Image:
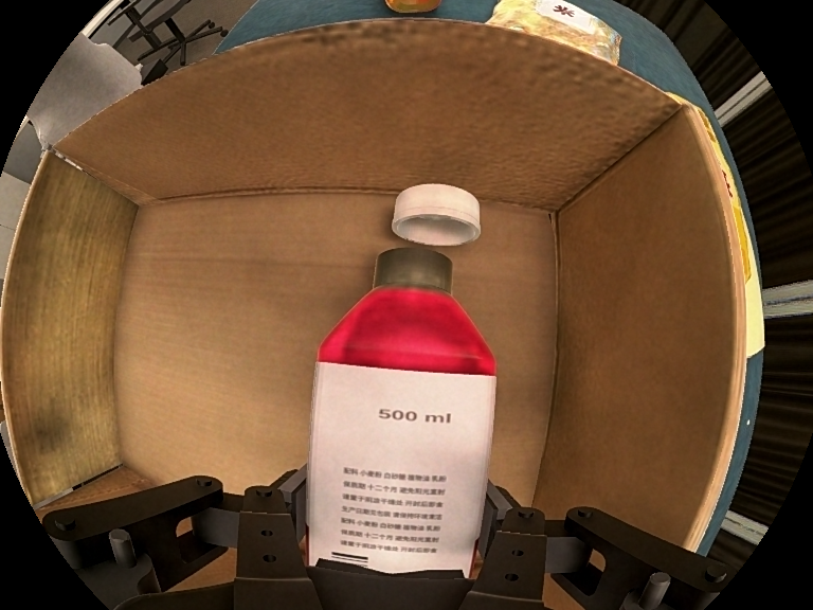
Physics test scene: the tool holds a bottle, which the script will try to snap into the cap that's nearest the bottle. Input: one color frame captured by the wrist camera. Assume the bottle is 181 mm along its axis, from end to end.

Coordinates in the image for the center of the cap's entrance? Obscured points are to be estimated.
(435, 232)
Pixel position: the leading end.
(414, 264)
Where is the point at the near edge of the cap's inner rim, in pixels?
(438, 216)
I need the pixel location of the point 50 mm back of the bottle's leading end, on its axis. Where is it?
(405, 376)
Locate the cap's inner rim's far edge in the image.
(433, 244)
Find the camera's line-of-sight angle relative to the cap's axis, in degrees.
70°
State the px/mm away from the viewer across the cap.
0.7
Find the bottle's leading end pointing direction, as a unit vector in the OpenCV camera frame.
[0.08, -0.96, 0.27]
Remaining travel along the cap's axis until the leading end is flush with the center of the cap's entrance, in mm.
17.4 mm
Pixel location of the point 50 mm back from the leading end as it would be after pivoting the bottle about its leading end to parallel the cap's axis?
(404, 375)
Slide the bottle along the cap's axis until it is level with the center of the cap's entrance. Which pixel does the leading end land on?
(417, 229)
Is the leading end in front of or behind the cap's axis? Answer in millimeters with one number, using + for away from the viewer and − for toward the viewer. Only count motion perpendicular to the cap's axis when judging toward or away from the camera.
-2.0
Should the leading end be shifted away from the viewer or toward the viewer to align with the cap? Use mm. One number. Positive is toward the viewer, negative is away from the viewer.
-2.0
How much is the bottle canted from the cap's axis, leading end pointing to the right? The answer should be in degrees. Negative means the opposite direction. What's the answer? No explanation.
-1
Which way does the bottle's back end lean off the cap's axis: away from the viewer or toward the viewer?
toward
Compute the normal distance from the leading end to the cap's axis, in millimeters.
8.9 mm
